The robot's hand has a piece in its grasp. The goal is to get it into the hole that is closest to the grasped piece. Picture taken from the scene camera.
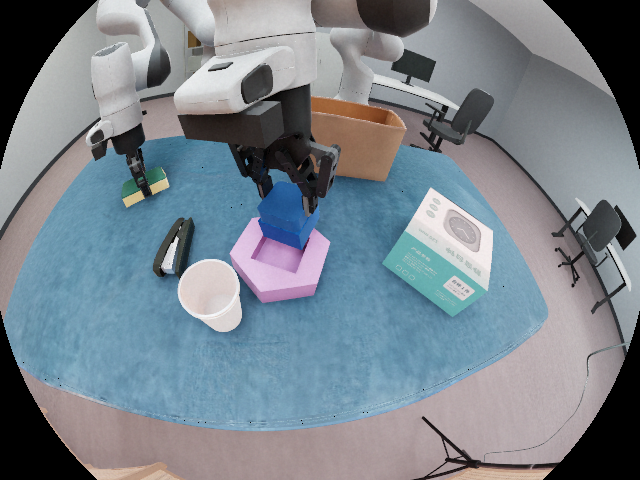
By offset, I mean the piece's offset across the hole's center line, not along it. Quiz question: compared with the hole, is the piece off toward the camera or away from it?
Away from it

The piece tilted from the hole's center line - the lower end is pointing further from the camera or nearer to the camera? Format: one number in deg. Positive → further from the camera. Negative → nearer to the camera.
+6

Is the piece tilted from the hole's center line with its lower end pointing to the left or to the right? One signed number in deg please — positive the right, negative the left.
+11

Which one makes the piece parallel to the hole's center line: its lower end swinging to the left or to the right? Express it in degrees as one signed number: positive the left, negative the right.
+11

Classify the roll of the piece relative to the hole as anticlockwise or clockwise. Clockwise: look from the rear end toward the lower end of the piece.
clockwise

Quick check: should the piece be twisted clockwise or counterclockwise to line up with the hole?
counterclockwise
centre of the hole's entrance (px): (281, 247)
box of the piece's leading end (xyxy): [263, 206, 319, 250]
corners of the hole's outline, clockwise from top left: (269, 224), (310, 237), (295, 273), (250, 258)
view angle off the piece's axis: 38 degrees
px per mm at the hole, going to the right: 0.7
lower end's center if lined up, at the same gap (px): (281, 241)
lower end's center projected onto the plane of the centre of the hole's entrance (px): (291, 233)
